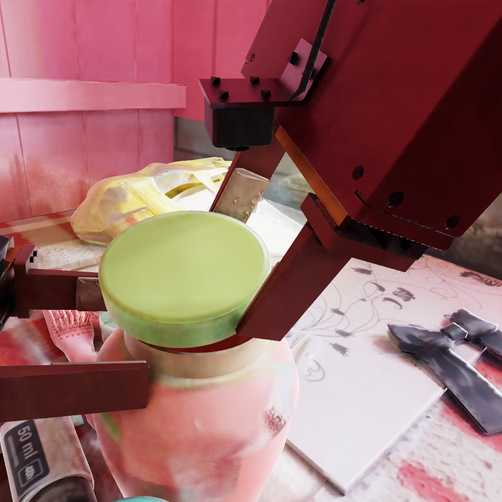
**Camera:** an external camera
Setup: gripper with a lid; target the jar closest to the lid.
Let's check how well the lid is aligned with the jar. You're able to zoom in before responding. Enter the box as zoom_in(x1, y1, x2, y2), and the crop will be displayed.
zoom_in(0, 170, 310, 480)
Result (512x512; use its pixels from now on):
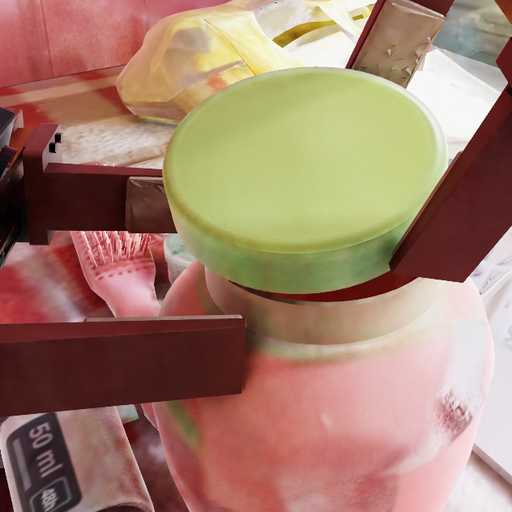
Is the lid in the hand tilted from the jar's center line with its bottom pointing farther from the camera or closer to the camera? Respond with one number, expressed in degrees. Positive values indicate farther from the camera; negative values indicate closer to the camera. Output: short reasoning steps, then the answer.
If it were straight, the lid would be seen about 61° from end-on
It's seen about 46° from end-on
Its back end leans 61 - 46 = 15° closer to the camera, so its bottom points farther from the camera
Final answer: 15
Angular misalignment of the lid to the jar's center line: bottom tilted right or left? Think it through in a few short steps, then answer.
Bottom at [311, 182]
10 mm back along its center line: [309, 159]
If it were straight, that would be at [312, 154]
The difference has a component of 2.2 px left
At about 3.3 px/mm, that's 2.2 / 3.3 = 0.7 mm
Its back end leans asin(0.7 / 10) = 4° that way, so its bottom points right
Final answer: Right
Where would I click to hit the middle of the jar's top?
[328, 228]
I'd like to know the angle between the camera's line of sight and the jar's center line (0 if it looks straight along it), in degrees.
58
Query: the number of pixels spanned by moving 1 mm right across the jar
3.1
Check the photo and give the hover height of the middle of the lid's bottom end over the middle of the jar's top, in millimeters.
16.9
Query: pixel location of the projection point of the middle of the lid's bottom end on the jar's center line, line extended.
[330, 183]
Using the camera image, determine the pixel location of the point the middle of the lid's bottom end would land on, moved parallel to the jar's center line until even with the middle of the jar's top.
[311, 228]
